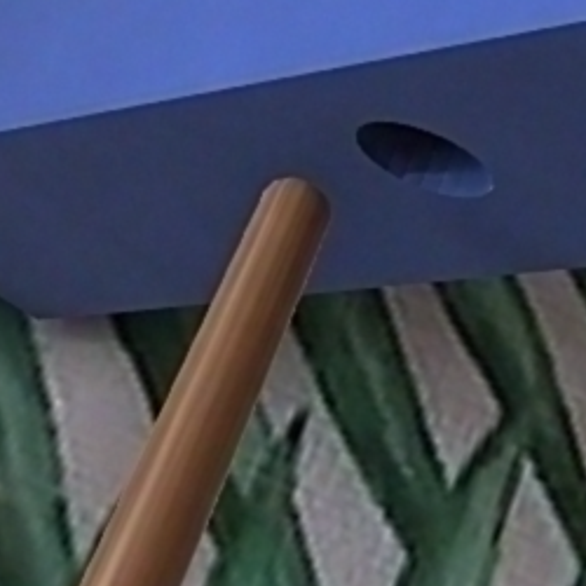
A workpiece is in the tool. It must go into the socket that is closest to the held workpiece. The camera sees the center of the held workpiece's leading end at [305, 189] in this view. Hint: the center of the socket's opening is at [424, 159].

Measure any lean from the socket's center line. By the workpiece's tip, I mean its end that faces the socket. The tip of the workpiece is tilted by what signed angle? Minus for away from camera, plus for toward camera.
-4°
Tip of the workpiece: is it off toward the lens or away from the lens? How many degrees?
Away from the lens, 4°
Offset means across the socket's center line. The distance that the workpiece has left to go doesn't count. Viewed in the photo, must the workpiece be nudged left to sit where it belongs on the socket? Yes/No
No
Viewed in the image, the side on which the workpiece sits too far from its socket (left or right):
Left
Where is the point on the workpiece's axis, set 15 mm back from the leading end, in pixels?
[192, 447]
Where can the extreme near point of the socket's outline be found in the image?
[436, 134]
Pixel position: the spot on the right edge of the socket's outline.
[492, 188]
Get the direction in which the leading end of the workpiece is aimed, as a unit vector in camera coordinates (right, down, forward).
[0.34, -0.85, 0.40]
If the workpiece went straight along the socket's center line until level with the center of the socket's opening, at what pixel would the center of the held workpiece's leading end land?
[333, 123]
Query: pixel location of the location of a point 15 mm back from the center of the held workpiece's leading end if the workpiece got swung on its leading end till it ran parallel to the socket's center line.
[192, 455]
